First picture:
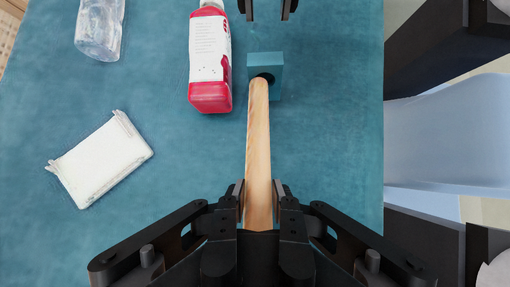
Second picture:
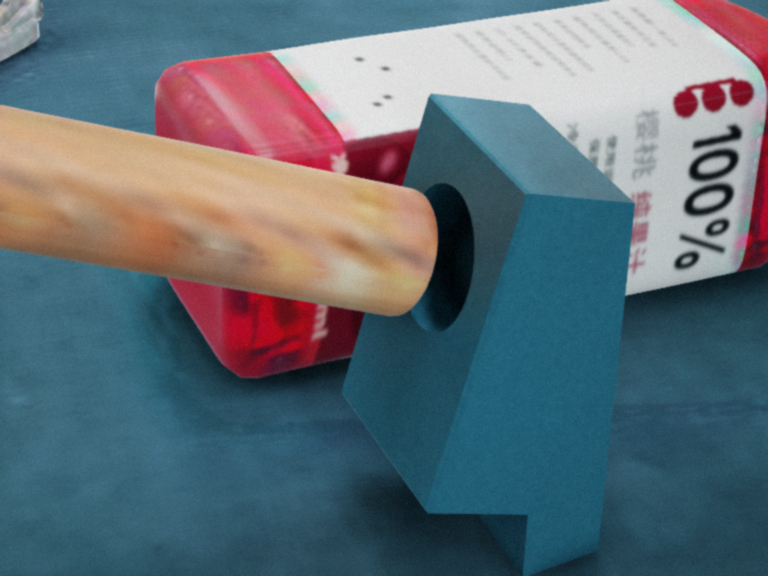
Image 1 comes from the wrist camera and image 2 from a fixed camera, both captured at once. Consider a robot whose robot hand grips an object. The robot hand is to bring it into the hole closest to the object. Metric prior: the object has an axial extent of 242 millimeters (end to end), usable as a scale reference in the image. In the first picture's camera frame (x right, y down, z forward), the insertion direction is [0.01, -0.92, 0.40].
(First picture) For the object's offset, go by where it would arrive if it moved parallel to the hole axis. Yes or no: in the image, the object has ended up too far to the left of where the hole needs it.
Yes
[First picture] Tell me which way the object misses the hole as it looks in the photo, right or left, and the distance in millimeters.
Left, 8.3 millimeters
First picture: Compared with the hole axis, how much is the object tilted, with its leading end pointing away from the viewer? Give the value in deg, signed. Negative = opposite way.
6.3
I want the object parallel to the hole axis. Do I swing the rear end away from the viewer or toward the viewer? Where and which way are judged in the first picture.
away
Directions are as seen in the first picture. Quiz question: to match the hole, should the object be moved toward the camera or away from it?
Toward it
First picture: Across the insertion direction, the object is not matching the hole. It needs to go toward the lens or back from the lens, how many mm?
Toward the lens, 3.7 mm.
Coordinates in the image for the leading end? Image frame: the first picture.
x=258, y=84
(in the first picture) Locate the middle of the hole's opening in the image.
x=264, y=80
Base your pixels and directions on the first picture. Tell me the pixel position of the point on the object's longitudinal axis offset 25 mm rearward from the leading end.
x=258, y=97
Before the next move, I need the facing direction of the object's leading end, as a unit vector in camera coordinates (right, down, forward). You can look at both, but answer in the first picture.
[0.01, -0.87, 0.50]
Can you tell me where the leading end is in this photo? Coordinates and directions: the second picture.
x=405, y=254
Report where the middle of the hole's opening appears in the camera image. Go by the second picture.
x=436, y=258
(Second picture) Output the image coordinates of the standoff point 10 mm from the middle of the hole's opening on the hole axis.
x=391, y=255
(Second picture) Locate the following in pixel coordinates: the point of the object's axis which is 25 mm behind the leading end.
x=296, y=233
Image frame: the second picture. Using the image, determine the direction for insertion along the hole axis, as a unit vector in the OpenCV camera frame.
[0.89, 0.06, 0.46]
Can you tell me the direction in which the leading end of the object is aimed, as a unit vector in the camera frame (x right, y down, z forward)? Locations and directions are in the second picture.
[0.85, 0.15, 0.50]
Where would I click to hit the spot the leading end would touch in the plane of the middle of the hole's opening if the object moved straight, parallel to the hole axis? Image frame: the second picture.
x=415, y=254
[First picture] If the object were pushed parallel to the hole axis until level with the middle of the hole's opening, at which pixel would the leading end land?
x=258, y=83
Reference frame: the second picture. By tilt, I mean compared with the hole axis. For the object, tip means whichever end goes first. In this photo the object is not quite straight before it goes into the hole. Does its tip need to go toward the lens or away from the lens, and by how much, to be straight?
Toward the lens, 3.0°
